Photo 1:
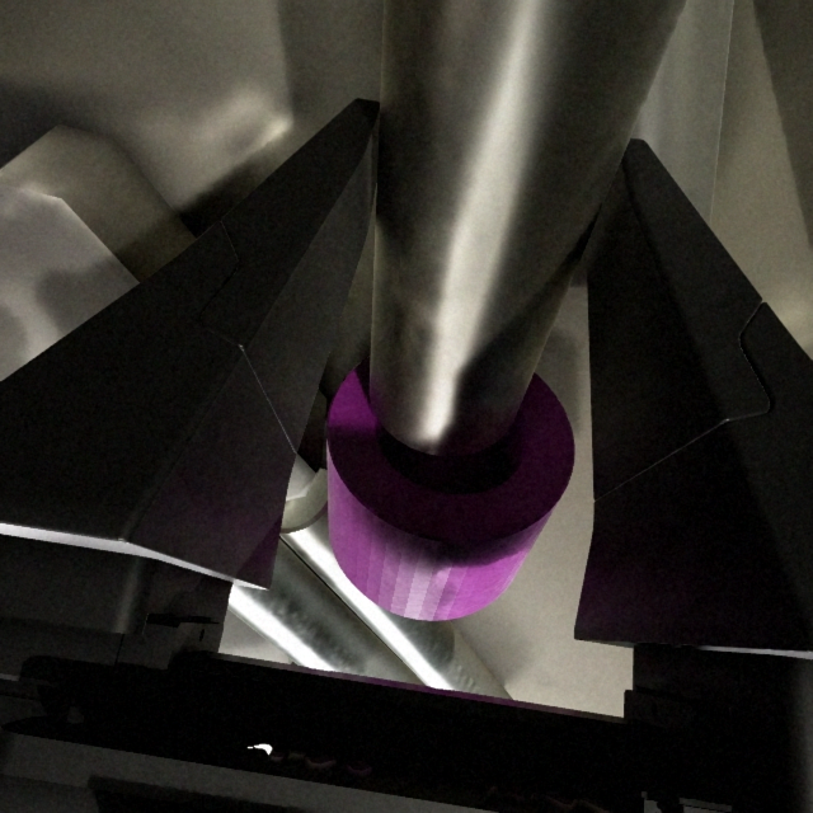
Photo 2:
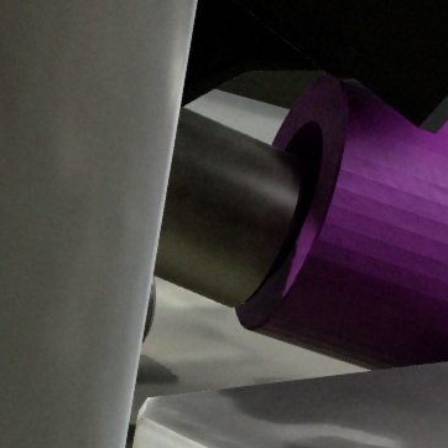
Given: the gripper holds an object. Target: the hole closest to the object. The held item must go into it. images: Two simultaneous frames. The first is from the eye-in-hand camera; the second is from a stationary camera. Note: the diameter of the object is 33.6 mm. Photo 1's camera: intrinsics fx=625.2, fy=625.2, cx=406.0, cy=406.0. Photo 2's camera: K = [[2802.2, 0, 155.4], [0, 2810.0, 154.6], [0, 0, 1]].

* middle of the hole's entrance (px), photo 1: (452, 426)
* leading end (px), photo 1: (443, 393)
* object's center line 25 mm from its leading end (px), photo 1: (459, 320)
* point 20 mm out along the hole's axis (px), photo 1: (467, 367)
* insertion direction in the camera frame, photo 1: [-0.09, 0.61, 0.79]
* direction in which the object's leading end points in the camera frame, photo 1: [-0.07, 0.54, 0.84]
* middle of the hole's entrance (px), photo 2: (287, 200)
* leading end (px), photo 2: (265, 232)
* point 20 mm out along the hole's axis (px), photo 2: (197, 169)
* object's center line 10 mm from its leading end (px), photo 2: (222, 214)
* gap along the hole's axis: 2.2 mm
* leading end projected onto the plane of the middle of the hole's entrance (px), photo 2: (275, 236)
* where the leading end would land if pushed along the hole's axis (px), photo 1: (442, 399)
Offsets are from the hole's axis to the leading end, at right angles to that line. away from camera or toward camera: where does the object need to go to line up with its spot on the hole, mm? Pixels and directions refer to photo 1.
toward camera, 6.9 mm
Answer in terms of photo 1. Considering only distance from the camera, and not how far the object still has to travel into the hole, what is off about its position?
It is too far from the camera
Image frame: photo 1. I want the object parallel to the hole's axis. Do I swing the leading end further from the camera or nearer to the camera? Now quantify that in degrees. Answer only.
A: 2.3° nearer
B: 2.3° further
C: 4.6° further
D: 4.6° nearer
D
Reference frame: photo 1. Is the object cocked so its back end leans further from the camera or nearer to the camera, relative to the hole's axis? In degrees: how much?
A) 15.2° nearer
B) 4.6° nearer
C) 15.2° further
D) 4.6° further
B
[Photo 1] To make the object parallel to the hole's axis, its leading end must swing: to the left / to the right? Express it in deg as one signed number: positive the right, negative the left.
0.0
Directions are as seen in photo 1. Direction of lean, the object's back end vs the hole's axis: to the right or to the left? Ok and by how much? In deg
0.0°
